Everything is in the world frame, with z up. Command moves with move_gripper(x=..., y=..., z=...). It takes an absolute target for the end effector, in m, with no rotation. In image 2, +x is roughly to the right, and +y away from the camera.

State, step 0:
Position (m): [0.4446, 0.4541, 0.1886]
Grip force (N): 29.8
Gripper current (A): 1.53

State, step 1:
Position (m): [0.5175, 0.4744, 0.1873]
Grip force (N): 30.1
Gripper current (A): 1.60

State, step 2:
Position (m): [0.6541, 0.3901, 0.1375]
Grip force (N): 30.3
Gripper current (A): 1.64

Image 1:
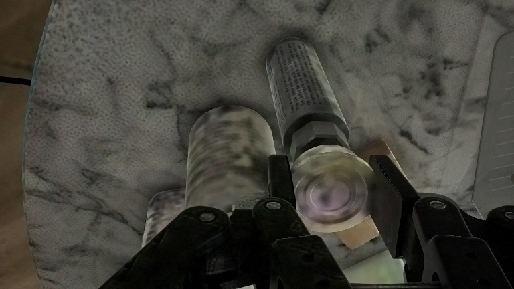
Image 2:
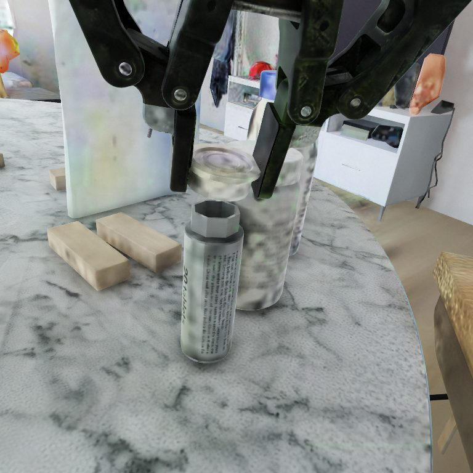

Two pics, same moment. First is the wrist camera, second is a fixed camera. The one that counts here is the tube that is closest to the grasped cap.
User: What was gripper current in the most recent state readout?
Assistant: 1.64 A
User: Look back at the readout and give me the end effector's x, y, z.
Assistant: [0.6541, 0.3901, 0.1375]
